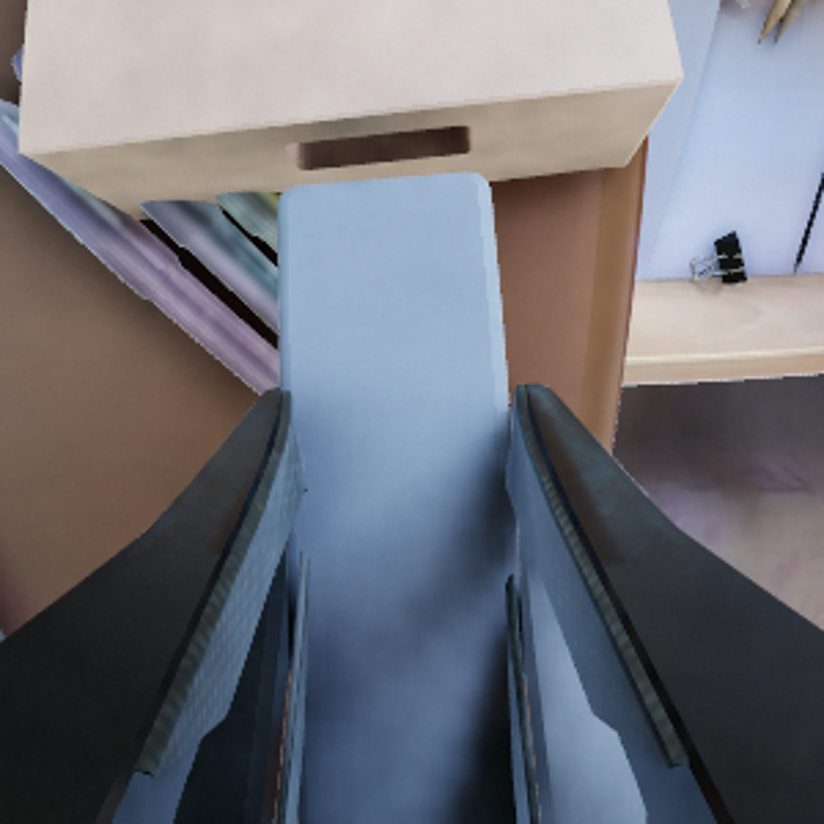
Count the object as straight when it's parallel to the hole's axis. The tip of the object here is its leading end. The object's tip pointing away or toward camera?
away
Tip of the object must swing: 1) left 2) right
1
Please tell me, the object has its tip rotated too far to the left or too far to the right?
Too far to the right.
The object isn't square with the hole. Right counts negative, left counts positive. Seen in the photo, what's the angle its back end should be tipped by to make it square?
-2°
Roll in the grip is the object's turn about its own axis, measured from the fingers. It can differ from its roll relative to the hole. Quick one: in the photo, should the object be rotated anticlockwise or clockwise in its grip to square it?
It should be rotated clockwise in its grip.
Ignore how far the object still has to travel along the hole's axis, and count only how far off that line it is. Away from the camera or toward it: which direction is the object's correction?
Away from the camera.
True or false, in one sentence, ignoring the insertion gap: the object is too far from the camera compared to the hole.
False, it is not too far from the camera.
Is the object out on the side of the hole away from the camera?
No
